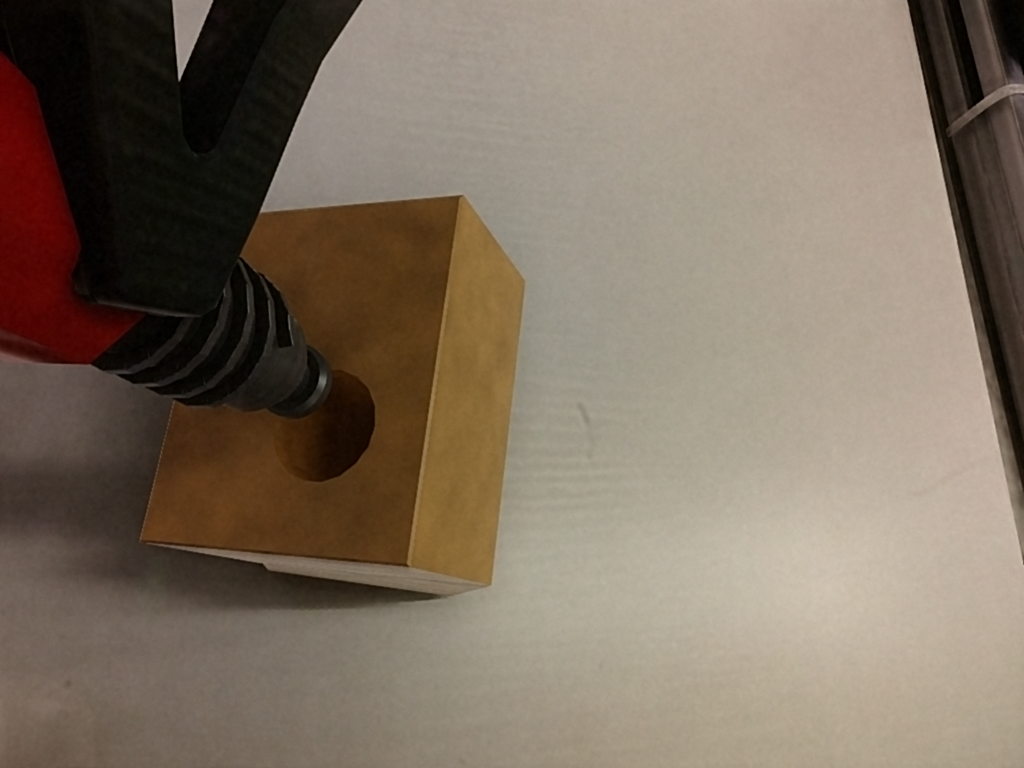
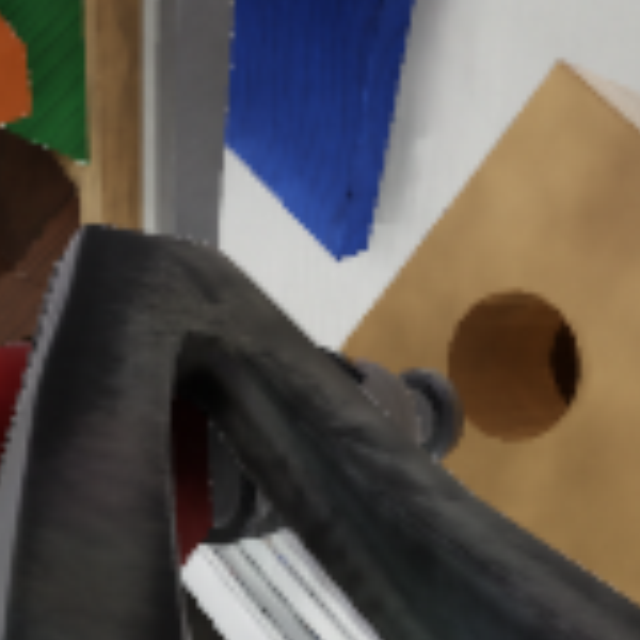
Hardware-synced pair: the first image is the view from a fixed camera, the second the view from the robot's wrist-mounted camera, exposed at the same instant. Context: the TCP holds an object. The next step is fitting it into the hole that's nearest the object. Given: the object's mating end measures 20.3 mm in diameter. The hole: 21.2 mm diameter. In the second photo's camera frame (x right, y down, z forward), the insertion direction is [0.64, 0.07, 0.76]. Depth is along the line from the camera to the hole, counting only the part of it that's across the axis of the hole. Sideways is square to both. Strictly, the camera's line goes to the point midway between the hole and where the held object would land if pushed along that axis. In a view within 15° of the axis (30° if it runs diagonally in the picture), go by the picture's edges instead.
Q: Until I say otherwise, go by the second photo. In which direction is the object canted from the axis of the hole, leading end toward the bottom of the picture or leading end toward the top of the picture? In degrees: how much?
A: 2° up

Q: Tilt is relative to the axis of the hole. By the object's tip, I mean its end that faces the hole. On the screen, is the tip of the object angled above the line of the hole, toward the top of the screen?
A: Yes

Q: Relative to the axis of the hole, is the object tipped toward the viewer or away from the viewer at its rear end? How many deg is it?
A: 5° away

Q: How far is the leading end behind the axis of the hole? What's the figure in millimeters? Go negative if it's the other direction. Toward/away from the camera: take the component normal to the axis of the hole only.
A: 3
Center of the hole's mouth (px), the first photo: (323, 424)
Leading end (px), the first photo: (300, 384)
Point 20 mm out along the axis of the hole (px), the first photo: (255, 391)
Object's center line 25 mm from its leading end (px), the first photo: (206, 329)
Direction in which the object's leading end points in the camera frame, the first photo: [0.24, 0.29, 0.93]
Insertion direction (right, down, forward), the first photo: [0.32, 0.31, 0.89]
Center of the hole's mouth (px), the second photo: (511, 365)
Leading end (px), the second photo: (429, 414)
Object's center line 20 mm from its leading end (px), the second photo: (321, 433)
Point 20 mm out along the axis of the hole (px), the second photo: (432, 370)
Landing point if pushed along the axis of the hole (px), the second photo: (496, 406)
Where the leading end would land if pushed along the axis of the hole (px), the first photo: (353, 413)

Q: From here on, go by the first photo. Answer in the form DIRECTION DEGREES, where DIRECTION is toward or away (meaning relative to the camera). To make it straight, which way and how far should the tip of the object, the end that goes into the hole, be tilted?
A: toward 5
